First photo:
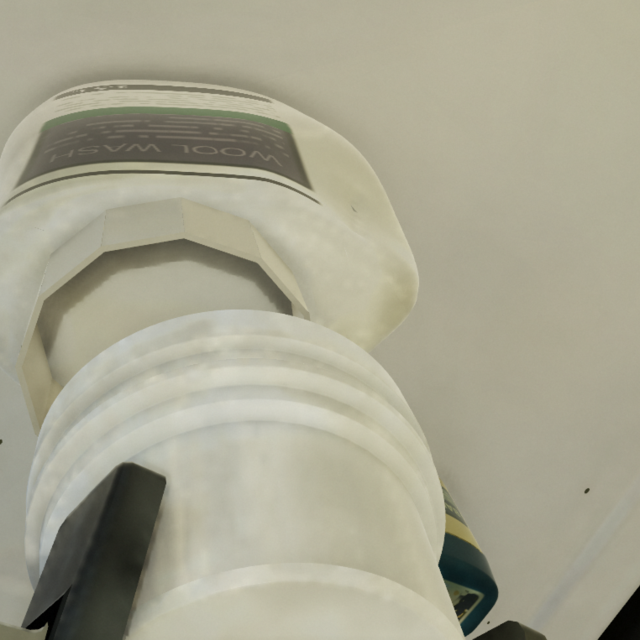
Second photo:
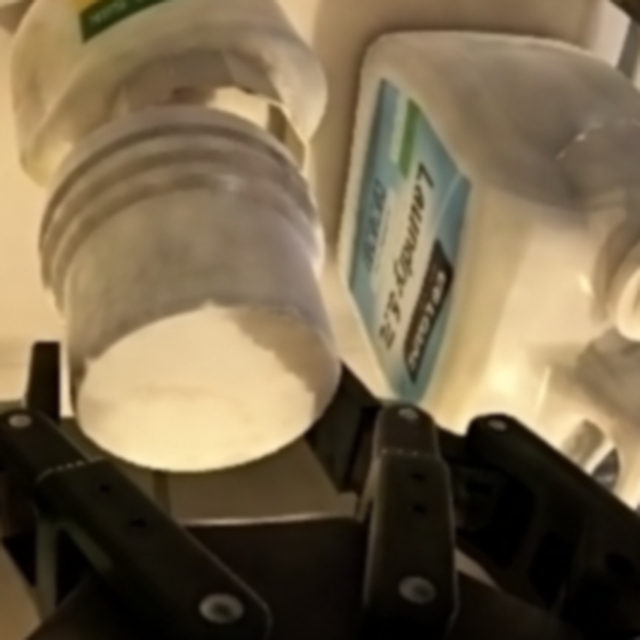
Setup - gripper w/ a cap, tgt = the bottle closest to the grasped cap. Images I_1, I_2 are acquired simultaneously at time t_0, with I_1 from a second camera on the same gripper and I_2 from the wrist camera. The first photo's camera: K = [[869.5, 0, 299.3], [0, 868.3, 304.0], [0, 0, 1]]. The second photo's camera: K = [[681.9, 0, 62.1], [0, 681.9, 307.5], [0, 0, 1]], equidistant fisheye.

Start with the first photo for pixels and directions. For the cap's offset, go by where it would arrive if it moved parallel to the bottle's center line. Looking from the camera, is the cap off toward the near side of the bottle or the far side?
Far side
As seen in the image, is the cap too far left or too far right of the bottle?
Too far right
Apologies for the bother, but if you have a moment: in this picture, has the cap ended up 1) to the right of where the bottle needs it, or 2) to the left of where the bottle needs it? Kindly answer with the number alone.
1
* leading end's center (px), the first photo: [232, 474]
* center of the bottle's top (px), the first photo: [172, 374]
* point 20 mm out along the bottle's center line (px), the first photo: [174, 421]
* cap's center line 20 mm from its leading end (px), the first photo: [240, 539]
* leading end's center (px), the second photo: [176, 220]
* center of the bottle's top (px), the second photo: [210, 177]
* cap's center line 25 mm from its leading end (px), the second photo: [187, 280]
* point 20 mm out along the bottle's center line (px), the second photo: [220, 215]
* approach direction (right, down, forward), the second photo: [0.02, -0.69, 0.72]
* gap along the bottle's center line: 26.2 mm
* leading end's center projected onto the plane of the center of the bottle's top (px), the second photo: [166, 170]
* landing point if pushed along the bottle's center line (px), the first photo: [222, 407]
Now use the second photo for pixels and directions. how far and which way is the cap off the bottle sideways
12.6 mm left
